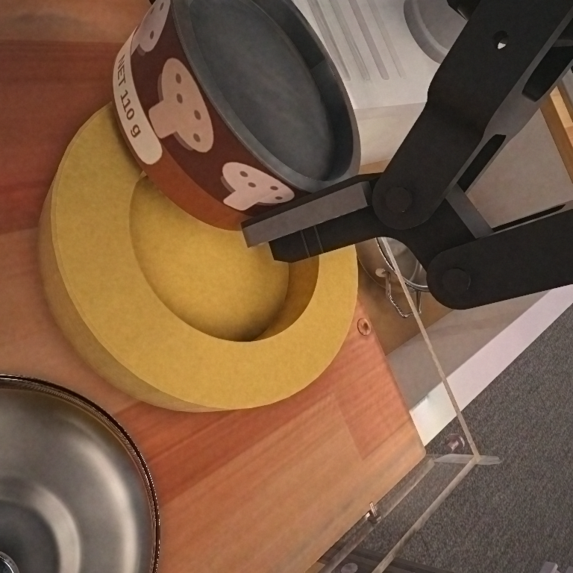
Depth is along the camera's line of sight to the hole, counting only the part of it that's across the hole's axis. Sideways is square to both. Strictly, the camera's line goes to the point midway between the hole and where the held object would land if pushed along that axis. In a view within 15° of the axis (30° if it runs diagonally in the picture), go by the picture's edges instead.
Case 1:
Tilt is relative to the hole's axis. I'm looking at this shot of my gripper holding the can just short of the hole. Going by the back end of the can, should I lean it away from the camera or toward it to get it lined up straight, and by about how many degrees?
Toward the camera, 12°
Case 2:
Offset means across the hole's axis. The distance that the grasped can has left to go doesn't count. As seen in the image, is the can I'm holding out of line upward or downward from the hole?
upward
